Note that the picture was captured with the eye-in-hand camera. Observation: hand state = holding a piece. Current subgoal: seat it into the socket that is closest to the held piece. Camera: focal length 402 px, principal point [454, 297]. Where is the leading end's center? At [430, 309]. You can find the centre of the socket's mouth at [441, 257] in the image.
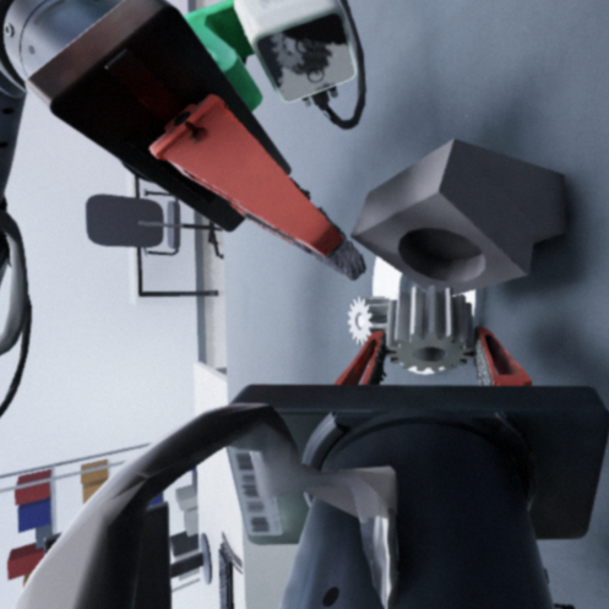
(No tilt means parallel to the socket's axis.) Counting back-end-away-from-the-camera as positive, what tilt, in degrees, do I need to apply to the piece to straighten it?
6 degrees
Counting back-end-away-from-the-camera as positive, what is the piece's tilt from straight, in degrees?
-6 degrees
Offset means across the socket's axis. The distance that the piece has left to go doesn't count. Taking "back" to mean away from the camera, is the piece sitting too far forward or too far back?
too far back
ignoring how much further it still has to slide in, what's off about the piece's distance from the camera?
it's too far
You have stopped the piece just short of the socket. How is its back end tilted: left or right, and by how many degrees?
Right, 12°
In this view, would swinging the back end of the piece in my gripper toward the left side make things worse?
No
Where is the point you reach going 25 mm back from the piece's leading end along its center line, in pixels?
[430, 354]
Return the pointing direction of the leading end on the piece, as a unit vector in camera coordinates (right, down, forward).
[-0.02, -0.83, 0.55]
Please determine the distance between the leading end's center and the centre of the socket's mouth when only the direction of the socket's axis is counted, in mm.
23.0 mm
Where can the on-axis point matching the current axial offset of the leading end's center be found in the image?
[431, 296]
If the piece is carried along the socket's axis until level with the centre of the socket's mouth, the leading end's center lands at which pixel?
[440, 271]
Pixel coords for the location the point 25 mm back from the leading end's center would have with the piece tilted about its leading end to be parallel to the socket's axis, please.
[418, 354]
